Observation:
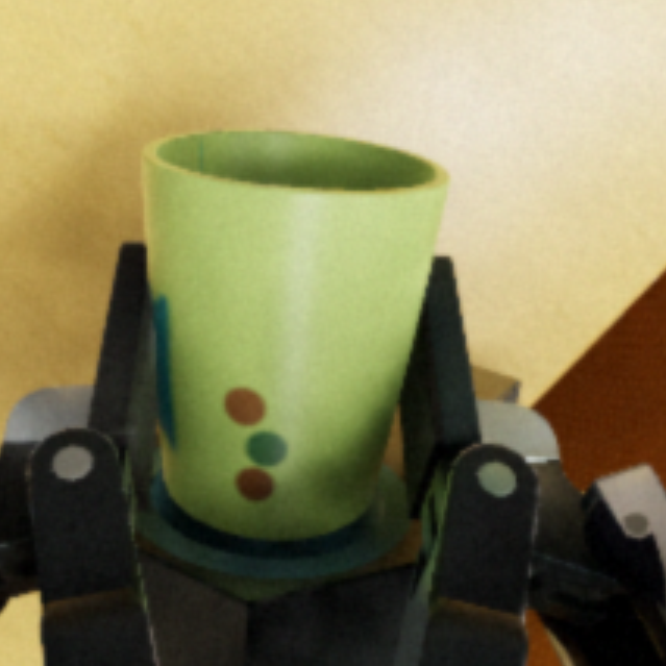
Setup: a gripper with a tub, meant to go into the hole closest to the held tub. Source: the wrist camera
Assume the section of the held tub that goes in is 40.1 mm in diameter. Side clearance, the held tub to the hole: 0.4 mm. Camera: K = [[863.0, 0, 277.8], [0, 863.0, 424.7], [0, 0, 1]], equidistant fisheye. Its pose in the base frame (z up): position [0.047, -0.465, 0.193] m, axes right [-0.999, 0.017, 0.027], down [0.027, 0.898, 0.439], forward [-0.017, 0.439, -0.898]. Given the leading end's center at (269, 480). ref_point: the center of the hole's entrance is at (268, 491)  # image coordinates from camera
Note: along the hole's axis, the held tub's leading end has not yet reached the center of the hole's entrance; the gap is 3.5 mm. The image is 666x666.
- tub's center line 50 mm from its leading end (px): (293, 192)
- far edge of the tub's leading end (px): (273, 428)
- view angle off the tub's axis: 57°
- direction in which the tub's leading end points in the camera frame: [-0.07, 0.87, 0.48]
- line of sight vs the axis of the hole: 60°
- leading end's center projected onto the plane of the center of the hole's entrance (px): (268, 497)
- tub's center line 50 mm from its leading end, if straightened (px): (292, 188)

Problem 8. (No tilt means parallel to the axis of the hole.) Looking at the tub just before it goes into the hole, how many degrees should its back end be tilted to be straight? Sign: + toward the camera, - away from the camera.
-3°

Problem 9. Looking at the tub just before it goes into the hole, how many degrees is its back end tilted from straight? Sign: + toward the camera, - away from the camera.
+3°

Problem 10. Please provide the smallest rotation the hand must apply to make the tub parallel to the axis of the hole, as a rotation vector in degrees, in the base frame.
[3, 0, 0]

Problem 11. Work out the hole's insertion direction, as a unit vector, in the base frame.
[0.09, 1.00, 0.00]

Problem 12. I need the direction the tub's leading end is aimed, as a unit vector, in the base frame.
[0.09, 0.99, -0.05]
